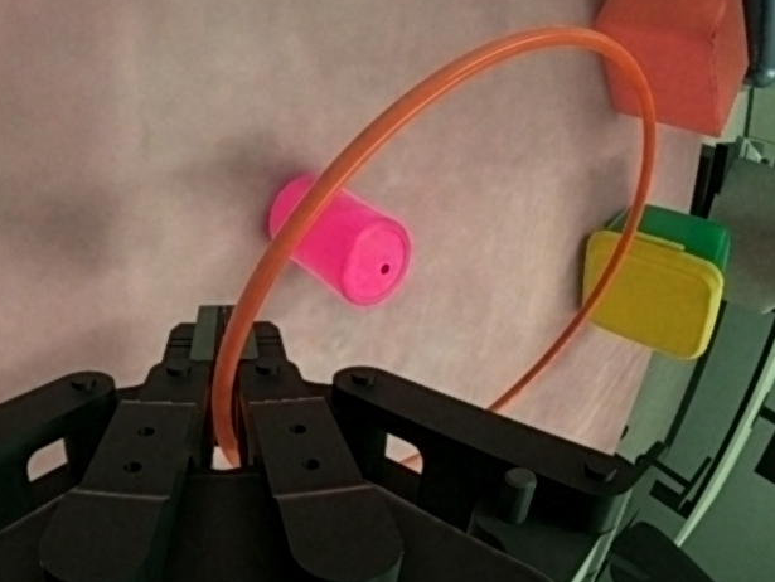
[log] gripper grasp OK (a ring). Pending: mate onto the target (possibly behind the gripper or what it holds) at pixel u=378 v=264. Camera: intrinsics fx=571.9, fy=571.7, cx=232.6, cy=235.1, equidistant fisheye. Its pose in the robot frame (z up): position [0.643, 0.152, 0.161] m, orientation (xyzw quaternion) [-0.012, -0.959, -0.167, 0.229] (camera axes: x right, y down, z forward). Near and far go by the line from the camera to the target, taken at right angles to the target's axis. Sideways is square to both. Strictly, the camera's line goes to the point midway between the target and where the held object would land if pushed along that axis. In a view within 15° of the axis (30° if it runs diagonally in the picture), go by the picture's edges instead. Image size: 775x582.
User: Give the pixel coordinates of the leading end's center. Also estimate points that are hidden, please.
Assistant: (476, 304)

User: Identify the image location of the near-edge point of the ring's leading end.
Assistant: (286, 207)

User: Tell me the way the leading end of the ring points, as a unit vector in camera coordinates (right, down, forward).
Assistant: [-0.39, -0.55, 0.74]

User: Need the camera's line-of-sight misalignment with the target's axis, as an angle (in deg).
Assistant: 47

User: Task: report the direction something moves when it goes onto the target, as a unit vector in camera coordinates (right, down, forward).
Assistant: [-0.44, -0.31, 0.84]

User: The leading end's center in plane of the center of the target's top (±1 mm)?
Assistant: No

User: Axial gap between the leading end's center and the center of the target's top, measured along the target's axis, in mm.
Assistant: 35.9 mm

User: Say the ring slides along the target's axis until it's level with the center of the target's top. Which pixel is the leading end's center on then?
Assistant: (387, 256)

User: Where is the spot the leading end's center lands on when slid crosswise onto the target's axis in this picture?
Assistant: (466, 314)

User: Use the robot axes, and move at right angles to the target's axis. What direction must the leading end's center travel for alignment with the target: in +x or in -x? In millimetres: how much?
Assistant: 3.4 mm +x

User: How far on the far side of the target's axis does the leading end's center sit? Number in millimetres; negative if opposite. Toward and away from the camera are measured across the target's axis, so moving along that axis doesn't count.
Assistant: 2.0

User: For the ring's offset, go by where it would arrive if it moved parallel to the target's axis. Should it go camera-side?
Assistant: Yes.

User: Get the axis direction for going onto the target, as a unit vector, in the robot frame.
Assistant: [0.00, 0.00, -1.00]

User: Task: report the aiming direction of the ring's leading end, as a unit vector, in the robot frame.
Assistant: [-0.03, -0.25, -0.97]

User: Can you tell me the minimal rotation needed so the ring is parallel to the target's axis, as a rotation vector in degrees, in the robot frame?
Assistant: [15, -2, 0]

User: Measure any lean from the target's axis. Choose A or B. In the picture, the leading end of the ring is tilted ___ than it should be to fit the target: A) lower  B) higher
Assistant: B
